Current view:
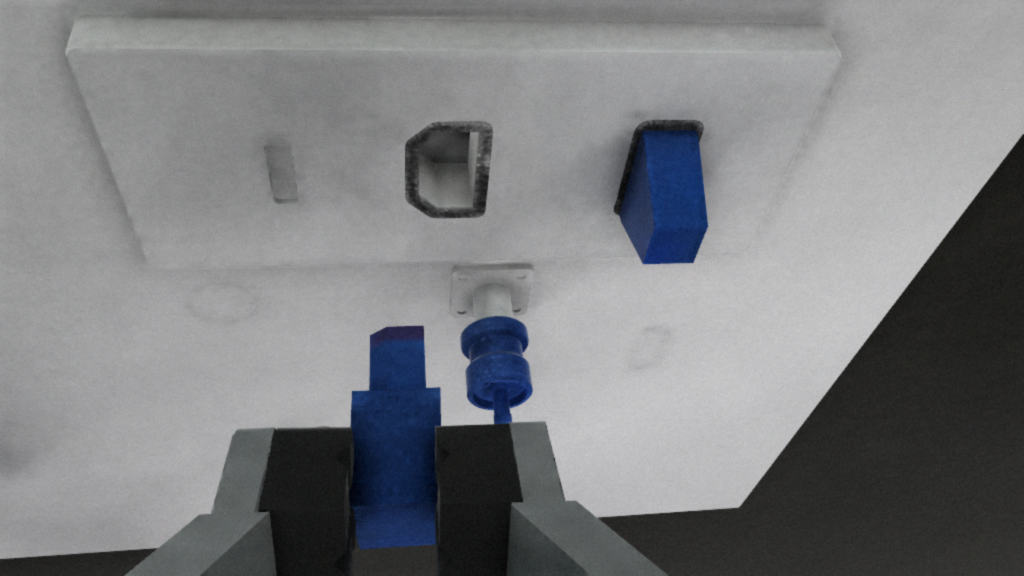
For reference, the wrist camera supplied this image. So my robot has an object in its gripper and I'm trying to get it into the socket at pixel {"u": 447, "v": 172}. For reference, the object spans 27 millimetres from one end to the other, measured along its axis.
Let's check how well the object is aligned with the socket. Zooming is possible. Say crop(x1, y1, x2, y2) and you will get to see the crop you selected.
crop(140, 36, 680, 576)
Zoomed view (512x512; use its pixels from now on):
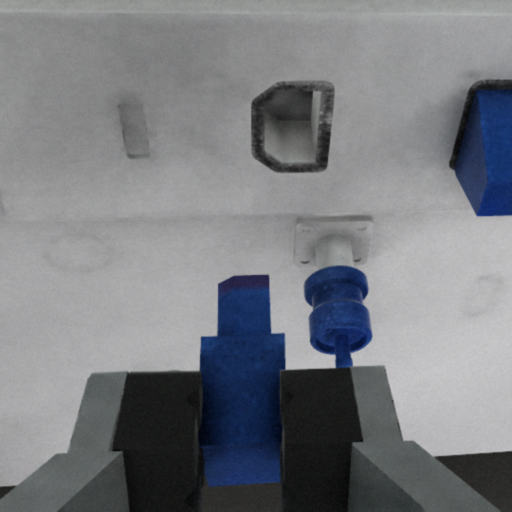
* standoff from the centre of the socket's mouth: 31 mm
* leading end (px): [245, 300]
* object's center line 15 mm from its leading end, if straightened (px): [248, 382]
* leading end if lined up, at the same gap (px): [303, 270]
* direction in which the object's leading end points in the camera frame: [-0.09, -0.85, 0.52]
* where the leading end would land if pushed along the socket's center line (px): [240, 160]
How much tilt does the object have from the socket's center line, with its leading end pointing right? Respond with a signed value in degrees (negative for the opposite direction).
0.9
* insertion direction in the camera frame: [-0.11, -0.80, 0.59]
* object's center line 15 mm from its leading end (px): [247, 386]
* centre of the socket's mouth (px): [291, 129]
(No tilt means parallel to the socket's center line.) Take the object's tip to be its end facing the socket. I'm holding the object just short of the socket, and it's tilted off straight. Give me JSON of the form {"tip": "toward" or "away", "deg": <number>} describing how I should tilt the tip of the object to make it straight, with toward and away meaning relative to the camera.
{"tip": "away", "deg": 5.1}
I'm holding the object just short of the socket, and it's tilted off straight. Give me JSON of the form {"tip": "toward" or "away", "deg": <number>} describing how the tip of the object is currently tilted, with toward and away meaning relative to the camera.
{"tip": "toward", "deg": 5.1}
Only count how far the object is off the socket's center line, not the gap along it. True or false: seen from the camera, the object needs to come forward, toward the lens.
True
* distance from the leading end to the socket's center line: 12 mm
